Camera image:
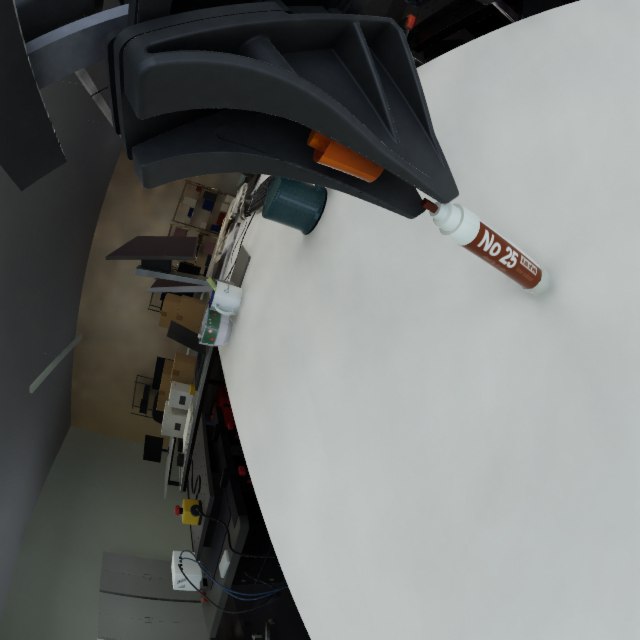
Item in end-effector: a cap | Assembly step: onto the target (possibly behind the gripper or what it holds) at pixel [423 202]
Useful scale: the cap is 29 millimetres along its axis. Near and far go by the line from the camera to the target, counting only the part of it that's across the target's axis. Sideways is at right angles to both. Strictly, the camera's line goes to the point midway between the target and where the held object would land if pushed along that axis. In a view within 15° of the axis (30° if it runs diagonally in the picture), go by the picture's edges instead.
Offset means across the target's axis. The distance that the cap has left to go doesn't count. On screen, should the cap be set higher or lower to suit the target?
lower

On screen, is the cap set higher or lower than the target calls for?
higher

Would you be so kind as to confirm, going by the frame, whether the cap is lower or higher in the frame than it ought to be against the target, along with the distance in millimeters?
Higher, 3.6 mm
